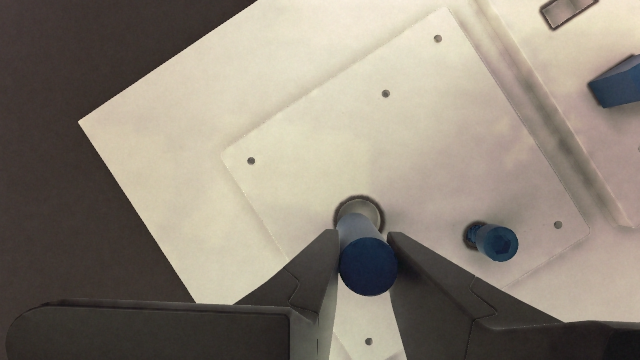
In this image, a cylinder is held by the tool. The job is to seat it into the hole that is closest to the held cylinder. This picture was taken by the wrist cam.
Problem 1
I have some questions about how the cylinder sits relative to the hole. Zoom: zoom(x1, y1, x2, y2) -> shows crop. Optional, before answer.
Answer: zoom(290, 180, 420, 310)
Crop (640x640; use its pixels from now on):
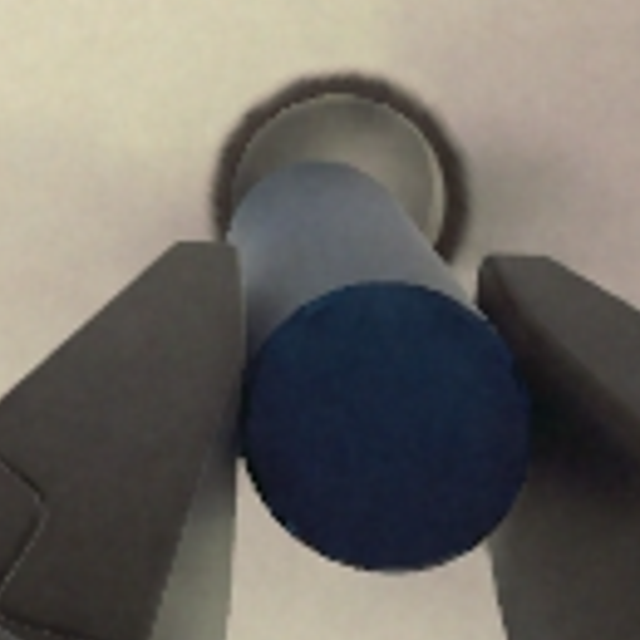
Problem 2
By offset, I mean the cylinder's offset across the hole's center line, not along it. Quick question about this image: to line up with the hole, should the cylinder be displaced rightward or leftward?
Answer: It should be displaced rightward.
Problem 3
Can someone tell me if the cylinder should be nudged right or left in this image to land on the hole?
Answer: It should be nudged right.
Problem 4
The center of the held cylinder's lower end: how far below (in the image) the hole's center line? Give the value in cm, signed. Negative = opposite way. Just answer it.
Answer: 0.39
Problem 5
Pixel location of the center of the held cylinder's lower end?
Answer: [320, 255]
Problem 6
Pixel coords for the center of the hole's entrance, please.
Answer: [339, 202]
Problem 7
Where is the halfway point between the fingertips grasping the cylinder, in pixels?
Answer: [328, 326]
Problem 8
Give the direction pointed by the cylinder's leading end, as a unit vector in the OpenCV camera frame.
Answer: [0.03, -0.04, 1.00]
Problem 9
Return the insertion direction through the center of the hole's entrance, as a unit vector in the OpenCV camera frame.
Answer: [0.02, -0.03, 1.00]
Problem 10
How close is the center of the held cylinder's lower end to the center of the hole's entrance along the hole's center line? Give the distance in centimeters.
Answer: Unclear when looking along the axis: about 0.00 to 1.50 cm. A side view would help.
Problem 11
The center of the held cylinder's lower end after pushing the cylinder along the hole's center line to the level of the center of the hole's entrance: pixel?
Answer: [317, 248]
